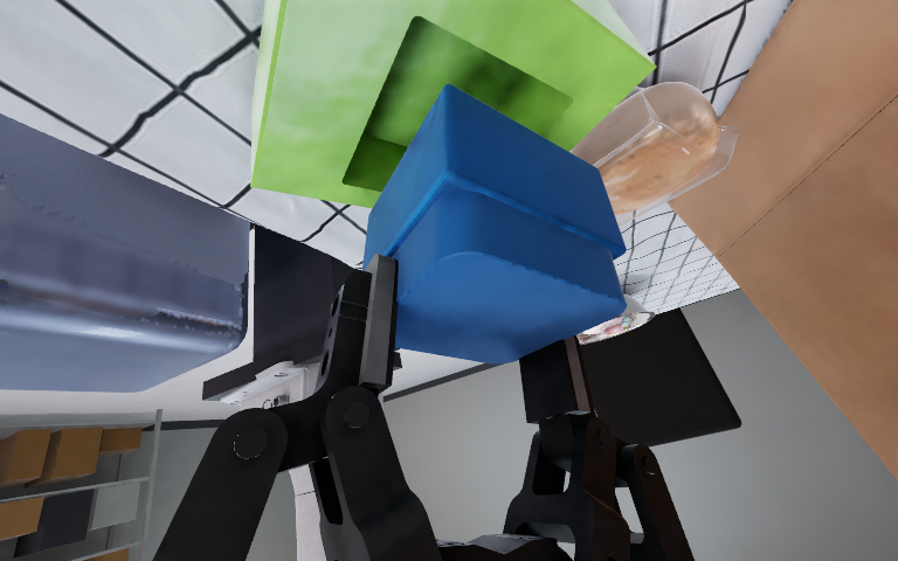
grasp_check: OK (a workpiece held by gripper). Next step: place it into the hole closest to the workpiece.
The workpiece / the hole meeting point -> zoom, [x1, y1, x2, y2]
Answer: [160, 0, 600, 440]
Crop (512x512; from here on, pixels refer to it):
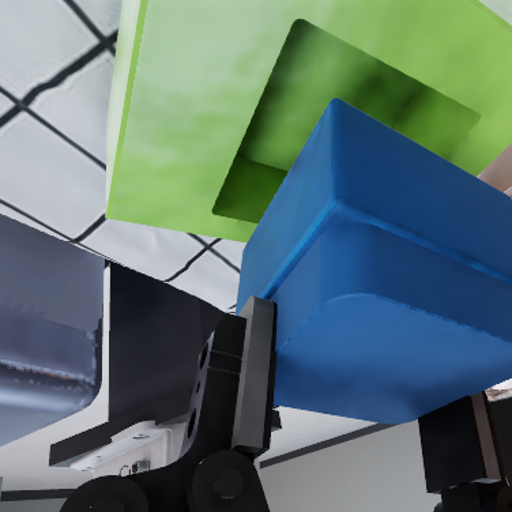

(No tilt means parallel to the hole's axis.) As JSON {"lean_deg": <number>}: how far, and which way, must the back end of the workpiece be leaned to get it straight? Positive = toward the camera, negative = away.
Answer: {"lean_deg": -8}

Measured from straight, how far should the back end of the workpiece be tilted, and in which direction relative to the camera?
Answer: 8°, away from the camera

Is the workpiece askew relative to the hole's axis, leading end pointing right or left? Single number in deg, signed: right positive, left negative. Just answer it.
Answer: 10

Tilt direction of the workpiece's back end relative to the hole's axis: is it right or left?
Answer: left

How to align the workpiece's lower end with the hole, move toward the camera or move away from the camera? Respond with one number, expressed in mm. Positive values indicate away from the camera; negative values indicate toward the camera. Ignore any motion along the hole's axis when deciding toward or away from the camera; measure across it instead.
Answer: -11

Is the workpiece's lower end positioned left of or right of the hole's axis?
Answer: right

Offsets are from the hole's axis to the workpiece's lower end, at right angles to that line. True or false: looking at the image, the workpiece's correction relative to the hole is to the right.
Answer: False

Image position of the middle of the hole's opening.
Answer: [341, 166]

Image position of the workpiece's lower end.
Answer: [368, 224]

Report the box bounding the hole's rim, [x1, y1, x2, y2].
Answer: [210, 15, 483, 245]

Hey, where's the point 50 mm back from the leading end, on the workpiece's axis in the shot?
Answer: [380, 362]

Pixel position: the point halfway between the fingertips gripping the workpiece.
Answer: [358, 351]

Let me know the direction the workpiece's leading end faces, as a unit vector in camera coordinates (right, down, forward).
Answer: [-0.02, -0.86, 0.51]

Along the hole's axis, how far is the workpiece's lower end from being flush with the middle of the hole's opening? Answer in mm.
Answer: 17 mm

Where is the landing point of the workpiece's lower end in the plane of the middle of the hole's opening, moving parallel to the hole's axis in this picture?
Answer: [355, 186]

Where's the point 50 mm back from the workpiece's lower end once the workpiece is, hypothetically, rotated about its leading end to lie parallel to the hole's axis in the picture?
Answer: [414, 364]

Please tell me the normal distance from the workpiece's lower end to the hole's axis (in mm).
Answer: 11 mm
